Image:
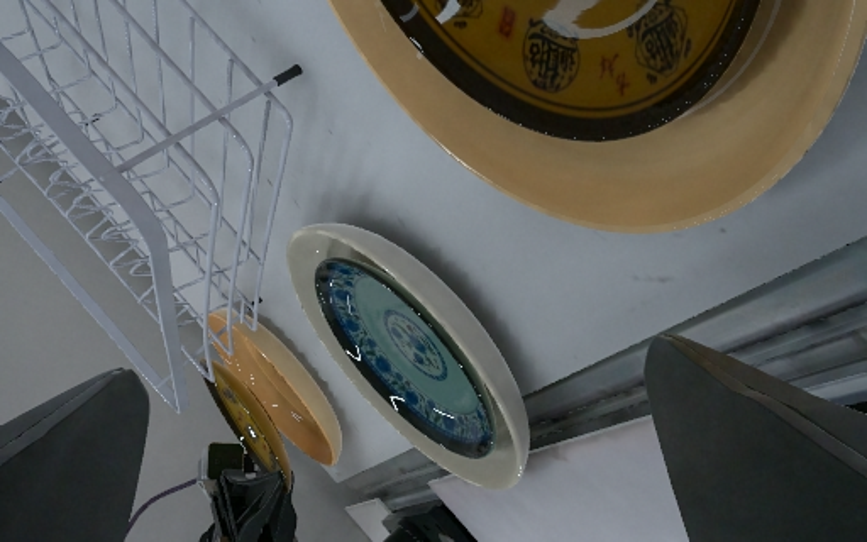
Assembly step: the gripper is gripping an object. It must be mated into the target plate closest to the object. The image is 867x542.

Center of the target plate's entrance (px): (267, 391)
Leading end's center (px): (260, 414)
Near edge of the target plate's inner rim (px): (283, 377)
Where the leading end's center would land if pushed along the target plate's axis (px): (280, 398)
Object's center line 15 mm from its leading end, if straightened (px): (247, 425)
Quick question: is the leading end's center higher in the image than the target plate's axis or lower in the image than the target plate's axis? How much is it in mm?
12.8 mm lower
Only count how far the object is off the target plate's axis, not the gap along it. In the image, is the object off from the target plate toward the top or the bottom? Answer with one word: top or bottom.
bottom
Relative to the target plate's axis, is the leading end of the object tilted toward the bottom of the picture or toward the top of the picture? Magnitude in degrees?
7 degrees down
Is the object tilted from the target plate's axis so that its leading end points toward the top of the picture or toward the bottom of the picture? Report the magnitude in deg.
7 degrees down
